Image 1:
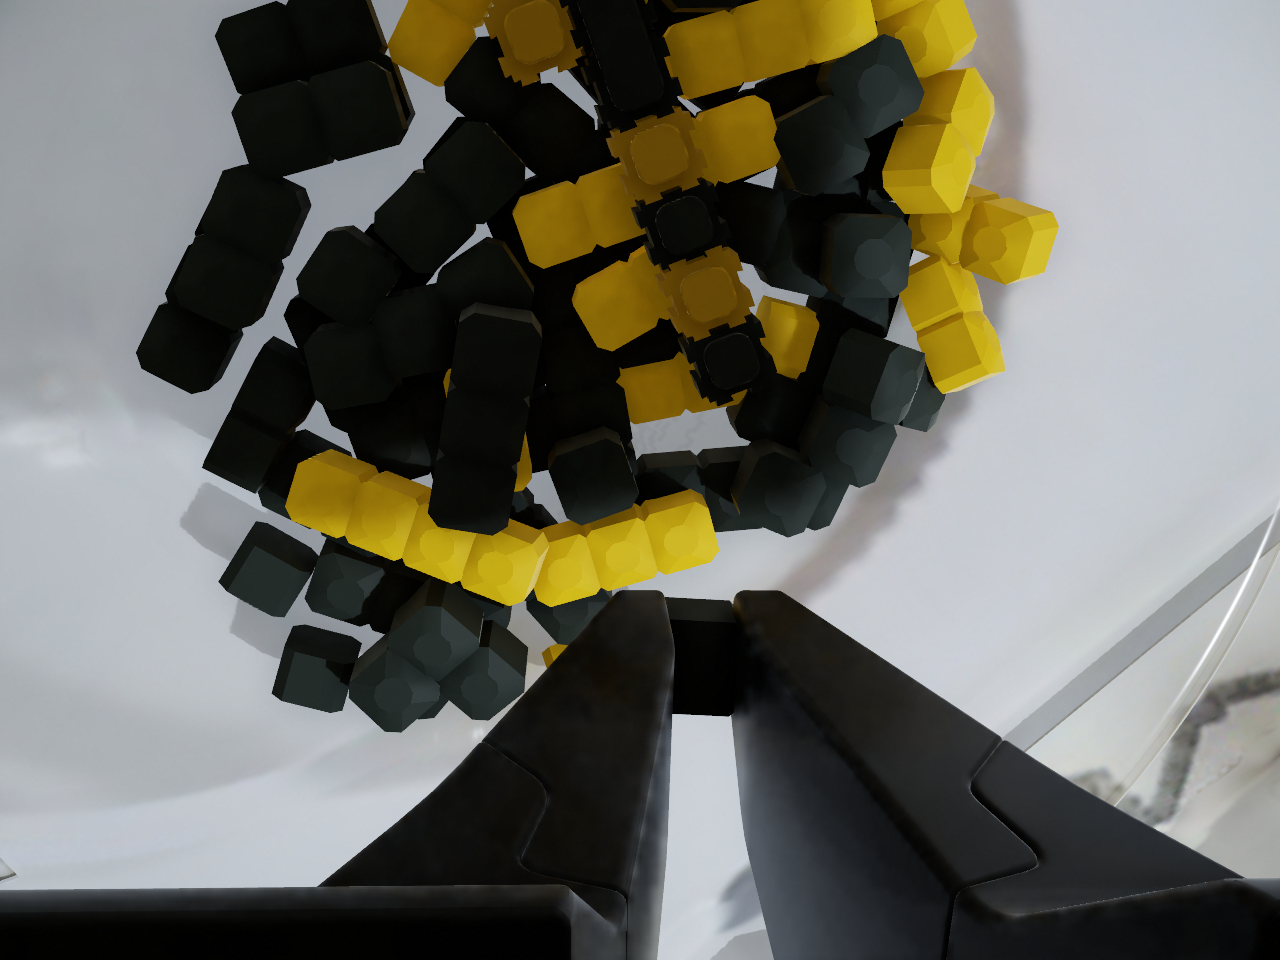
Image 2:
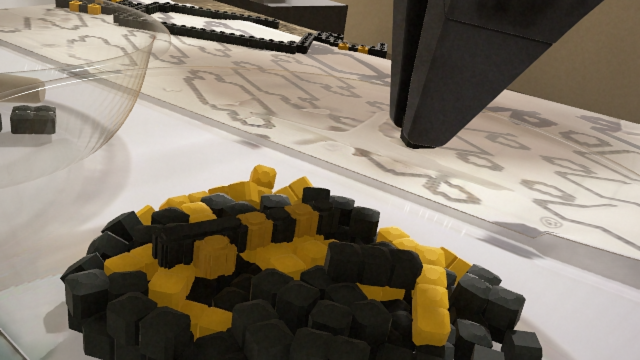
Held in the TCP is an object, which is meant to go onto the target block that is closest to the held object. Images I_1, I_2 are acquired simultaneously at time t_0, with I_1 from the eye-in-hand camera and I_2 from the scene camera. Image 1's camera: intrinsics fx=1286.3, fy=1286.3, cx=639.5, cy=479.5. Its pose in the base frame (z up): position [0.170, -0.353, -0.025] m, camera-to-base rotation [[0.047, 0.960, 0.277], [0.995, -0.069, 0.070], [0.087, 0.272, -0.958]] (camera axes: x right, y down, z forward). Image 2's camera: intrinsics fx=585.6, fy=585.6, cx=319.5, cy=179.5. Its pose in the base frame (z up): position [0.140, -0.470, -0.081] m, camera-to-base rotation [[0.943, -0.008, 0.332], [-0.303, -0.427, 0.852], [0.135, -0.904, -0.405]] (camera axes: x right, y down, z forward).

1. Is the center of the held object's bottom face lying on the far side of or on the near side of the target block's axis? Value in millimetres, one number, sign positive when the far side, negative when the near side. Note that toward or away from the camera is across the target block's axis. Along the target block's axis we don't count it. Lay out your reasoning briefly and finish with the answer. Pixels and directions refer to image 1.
Image 1: leading end at (693, 643), target block at (624, 557)
Image 2: leading end at (418, 142), target block at (409, 242)
Let g be the gap along the axis, d the offset away from image 1's camera, and s the offset to the right in image 1
s ≈ 4.4 mm
In image 1 it looks 9.0 mm out along the axis: 0.34 g + 0.94 d - 0.04 s = 9.0
In image 2 it looks 26.4 mm out along the axis: 0.88 g + 0.33 d + 0.34 s = 26.4
Solving: g = 28.5 mm, d = -0.5 mm
So: -0.5
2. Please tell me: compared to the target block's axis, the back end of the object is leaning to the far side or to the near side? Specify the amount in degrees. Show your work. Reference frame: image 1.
If it were straight, the object would be seen about 24° from end-on
It's seen about 20° from end-on
Its back end leans 24 - 20 = 4° to the near side, so its leading end points to the far side
So: 4 degrees to the near side
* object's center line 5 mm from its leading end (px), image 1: (698, 662)
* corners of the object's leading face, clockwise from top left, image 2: (398, 135), (428, 135), (439, 148), (408, 148)
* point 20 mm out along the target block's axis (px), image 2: (423, 177)
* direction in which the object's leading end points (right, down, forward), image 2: [-0.08, 0.88, 0.46]
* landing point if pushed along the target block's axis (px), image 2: (398, 234)
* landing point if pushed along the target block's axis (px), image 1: (661, 542)
